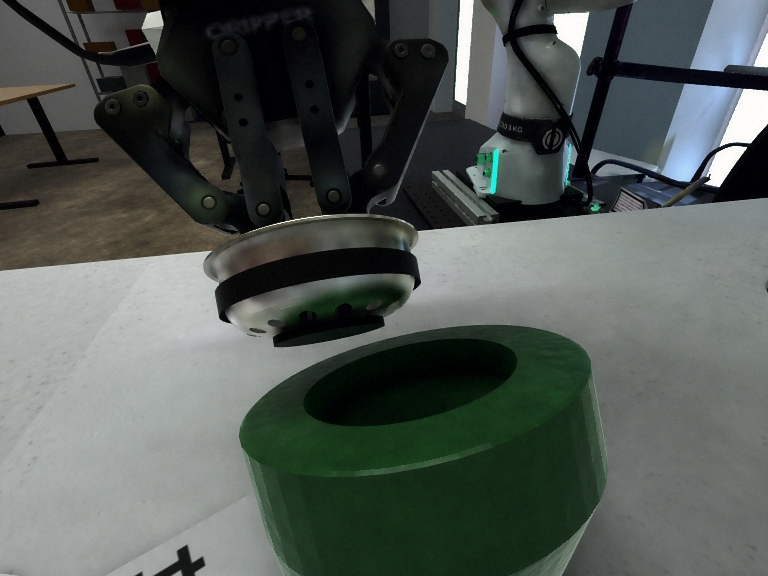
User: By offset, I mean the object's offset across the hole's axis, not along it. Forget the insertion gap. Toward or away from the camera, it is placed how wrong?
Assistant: Too far away from the camera
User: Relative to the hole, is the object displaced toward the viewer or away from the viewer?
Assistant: Away from the viewer
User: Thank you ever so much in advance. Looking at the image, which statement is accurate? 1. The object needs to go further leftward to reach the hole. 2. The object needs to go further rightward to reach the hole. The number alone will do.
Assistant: 2
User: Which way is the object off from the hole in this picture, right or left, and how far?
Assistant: Left, 25 mm
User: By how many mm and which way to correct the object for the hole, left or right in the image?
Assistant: 25 mm right
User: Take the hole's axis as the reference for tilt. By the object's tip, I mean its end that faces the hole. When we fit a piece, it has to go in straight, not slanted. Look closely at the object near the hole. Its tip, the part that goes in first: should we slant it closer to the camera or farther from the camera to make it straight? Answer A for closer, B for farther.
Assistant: B
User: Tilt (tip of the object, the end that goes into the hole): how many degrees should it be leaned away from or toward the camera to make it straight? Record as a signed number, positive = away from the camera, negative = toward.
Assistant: 16.8°
